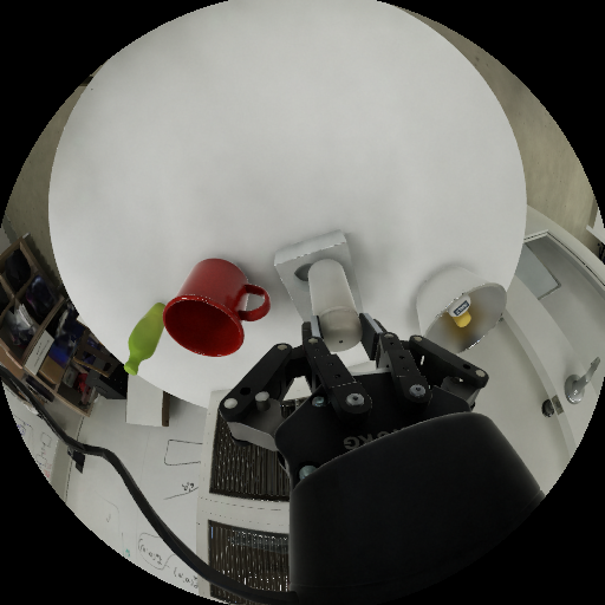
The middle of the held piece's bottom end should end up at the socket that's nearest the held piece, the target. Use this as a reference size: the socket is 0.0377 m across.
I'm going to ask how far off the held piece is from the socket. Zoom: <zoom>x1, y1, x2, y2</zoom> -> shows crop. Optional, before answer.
<zoom>240, 200, 410, 370</zoom>
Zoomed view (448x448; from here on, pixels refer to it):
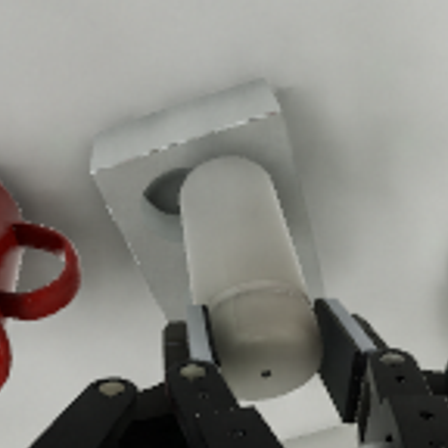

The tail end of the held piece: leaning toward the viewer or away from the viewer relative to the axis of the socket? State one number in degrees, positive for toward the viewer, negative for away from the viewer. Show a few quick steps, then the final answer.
Leading end at (225, 192)
50 mm back along its center line: (246, 283)
If it were straight, that would be at (244, 276)
The difference has a component of 8.1 px away from the viewer
At about 2.21 px/mm, that's 8.1 / 2.21 = 3.7 mm
Its tail end leans asin(3.7 / 50) = 4° that way, so its leading end points toward the viewer
Answer: -4
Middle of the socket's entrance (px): (186, 207)
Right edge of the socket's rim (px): (232, 199)
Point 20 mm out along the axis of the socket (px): (190, 237)
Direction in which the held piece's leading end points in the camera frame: [-0.06, -0.71, 0.70]
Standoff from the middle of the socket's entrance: 1.7 mm
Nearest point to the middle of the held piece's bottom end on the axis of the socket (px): (187, 209)
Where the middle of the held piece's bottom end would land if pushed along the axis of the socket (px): (224, 189)
